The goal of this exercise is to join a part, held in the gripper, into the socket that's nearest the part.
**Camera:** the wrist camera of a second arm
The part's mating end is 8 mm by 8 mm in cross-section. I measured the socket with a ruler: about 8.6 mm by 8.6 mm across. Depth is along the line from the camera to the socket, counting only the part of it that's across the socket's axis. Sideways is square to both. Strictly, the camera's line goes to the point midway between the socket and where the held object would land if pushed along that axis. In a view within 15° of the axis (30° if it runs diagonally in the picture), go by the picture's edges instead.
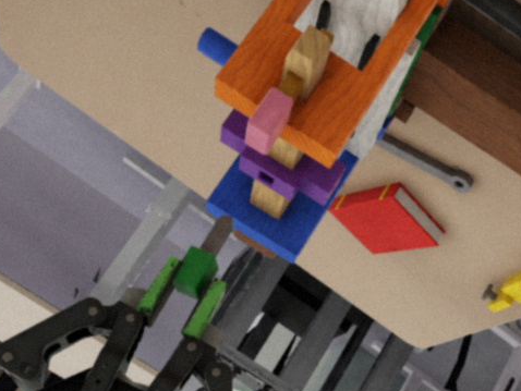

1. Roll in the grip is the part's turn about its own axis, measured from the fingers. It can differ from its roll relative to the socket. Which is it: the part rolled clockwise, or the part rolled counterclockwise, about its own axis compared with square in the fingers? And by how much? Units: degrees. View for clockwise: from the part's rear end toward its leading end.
Hard to tell from this view: somewhere between 6 degrees counterclockwise and 41 degrees counterclockwise. A closer look or another angle would help.

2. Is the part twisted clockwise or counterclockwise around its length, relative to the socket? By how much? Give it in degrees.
Can't tell exactly from this view: somewhere between 5 degrees clockwise and 31 degrees counterclockwise. I'd look again from closer, or from another side.

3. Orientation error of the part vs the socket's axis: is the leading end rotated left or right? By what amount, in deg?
left, 3 degrees

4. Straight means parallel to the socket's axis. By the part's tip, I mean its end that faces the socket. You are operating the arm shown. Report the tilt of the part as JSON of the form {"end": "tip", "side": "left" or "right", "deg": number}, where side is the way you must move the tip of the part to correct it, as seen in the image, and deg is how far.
{"end": "tip", "side": "right", "deg": 3}

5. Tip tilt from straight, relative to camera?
4° away from the camera.

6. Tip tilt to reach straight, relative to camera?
4° toward the camera.

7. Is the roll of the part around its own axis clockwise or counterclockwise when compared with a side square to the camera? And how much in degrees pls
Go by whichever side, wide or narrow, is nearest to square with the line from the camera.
Unclear from this view: somewhere between 3 degrees counterclockwise and 39 degrees counterclockwise. I'd look again from closer, or from another side.

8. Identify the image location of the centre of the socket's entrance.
(266, 178)

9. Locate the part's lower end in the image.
(229, 217)

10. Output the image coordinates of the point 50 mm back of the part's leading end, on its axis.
(186, 287)

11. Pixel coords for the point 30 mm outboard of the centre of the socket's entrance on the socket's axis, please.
(239, 217)

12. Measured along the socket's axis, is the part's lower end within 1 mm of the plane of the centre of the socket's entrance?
no

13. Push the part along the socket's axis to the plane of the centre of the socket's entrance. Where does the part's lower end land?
(257, 175)
